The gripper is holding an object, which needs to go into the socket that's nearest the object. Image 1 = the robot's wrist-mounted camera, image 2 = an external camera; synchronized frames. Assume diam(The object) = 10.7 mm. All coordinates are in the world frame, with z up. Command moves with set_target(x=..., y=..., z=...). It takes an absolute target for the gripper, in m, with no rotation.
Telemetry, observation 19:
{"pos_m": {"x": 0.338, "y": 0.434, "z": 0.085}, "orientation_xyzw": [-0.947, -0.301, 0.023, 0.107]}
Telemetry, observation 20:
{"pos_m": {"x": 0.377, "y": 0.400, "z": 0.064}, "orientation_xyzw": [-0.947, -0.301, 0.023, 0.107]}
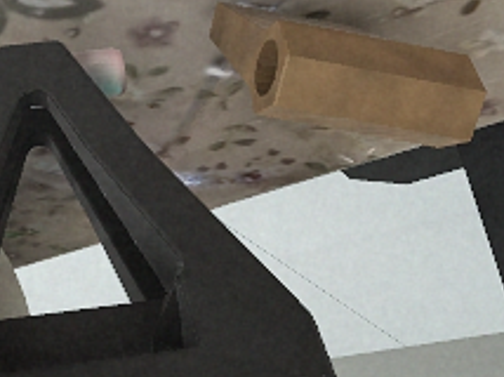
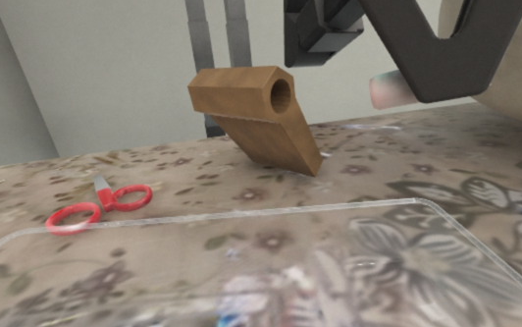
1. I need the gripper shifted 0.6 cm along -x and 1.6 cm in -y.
set_target(x=0.371, y=0.384, z=0.064)
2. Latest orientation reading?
[-0.947, -0.301, 0.023, 0.107]
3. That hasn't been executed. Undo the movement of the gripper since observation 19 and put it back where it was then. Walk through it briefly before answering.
Now at {"x": 0.377, "y": 0.400, "z": 0.064}
Move by {"x": -0.039, "y": 0.034, "z": 0.021}
x: 0.377 - 0.039 = 0.338
y: 0.400 + 0.034 = 0.434
z: 0.064 + 0.021 = 0.085
Answer: set_target(x=0.338, y=0.434, z=0.085)
